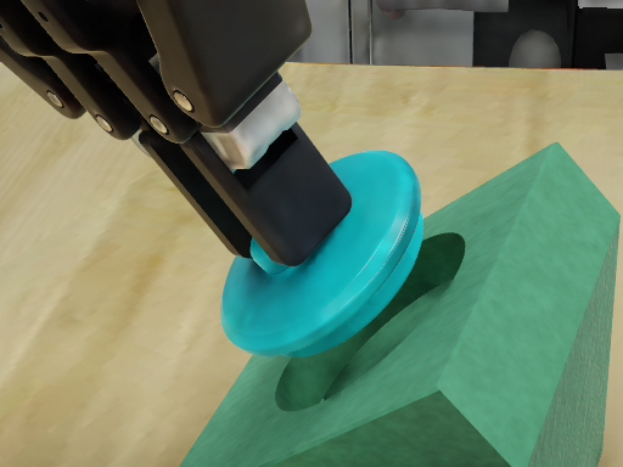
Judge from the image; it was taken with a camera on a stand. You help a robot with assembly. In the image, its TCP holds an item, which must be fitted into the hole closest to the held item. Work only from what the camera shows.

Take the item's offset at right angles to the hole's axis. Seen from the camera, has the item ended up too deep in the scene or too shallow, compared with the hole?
Too shallow
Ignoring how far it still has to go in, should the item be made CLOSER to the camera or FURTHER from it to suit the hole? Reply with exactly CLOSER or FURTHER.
FURTHER
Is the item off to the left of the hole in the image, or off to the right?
It's off to the right.
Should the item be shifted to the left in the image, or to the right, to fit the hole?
It should be shifted to the left.
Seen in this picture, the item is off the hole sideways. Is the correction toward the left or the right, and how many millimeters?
Toward the left, 3 mm
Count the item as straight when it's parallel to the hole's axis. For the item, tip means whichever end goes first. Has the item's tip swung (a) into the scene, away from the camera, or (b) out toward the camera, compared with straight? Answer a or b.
a
